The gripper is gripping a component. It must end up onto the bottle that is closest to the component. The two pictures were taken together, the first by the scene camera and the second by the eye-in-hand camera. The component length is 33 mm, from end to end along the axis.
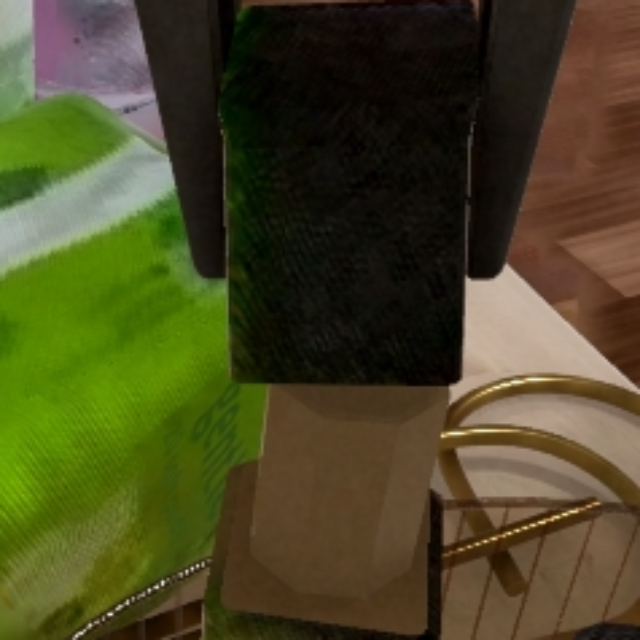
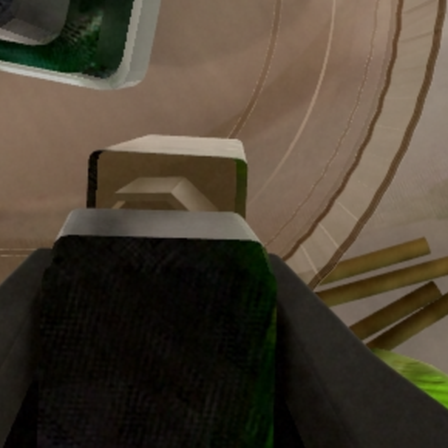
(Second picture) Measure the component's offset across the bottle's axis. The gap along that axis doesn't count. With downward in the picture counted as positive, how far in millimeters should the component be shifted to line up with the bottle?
-6.9 mm

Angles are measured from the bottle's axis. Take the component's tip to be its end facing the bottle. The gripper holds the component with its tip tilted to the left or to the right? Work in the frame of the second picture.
The tip is tilted to the left.

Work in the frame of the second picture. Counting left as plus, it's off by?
-1.9 mm
